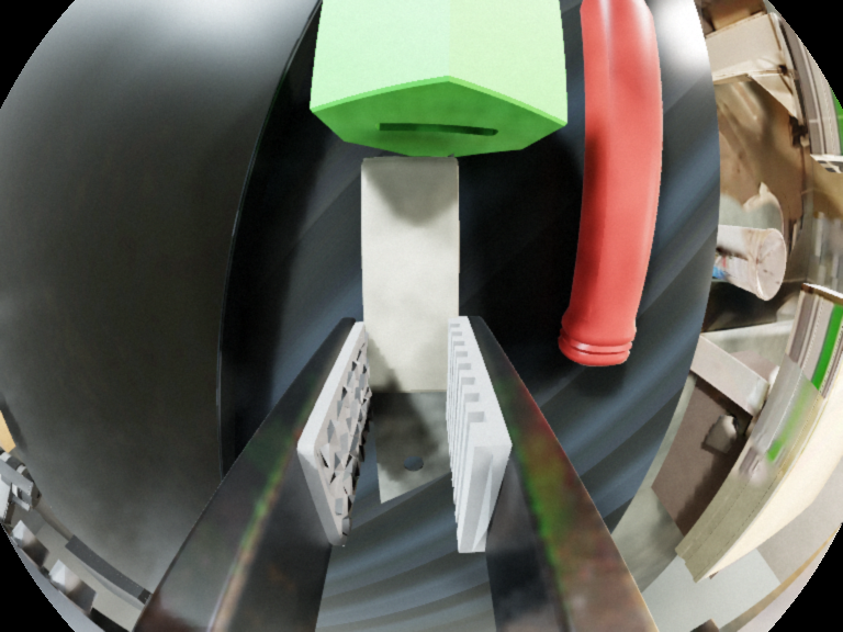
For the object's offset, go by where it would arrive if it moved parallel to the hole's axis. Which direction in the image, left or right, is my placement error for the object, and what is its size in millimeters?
Left, 4.8 mm
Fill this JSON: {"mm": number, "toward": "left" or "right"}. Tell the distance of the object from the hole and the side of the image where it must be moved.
{"mm": 4.8, "toward": "right"}
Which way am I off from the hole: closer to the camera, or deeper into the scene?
Deeper into the scene.
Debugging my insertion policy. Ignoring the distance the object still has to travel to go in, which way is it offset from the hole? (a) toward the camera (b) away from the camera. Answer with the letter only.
b
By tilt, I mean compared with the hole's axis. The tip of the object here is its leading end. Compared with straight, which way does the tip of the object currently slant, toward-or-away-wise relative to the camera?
Away from the camera
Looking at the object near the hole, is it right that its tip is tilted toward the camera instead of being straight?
No
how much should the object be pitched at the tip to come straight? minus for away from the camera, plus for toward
+7°
